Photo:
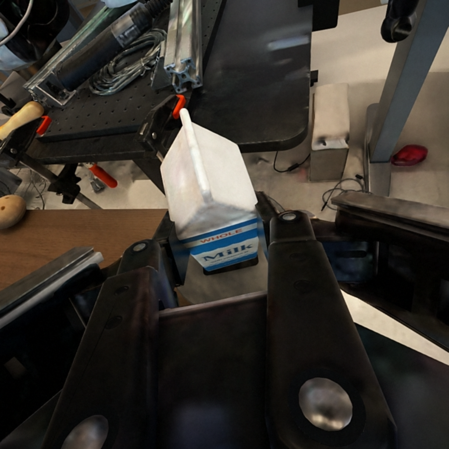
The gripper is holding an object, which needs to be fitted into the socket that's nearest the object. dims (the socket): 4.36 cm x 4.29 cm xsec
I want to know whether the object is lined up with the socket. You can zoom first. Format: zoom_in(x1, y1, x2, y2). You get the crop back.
zoom_in(50, 70, 310, 330)
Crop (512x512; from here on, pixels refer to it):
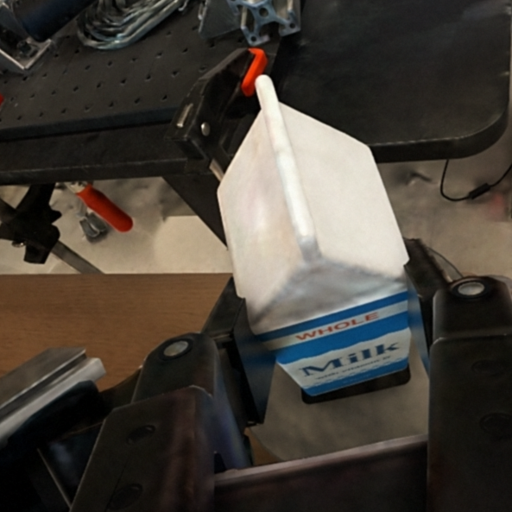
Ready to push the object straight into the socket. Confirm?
No. Swing the object's top 10.1° left and 5.9° up in the image, pivoting on its bottom. Roll it 7.1° clockwise, as seen from its top. Then push it straight in.
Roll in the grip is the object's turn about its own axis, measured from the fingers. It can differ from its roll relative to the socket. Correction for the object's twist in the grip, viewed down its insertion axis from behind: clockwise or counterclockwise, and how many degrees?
Clockwise 5.4°
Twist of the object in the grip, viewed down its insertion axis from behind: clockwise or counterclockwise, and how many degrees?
Counterclockwise 5.4°
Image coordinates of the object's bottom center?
(345, 334)
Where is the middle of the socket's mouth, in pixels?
(349, 341)
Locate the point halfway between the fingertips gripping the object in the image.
(332, 290)
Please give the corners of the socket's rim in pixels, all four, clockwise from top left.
(294, 306), (393, 281), (413, 383), (302, 406)
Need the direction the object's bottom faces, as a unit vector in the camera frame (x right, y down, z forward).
[0.11, 0.36, 0.93]
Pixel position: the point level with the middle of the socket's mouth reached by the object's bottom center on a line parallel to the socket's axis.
(349, 340)
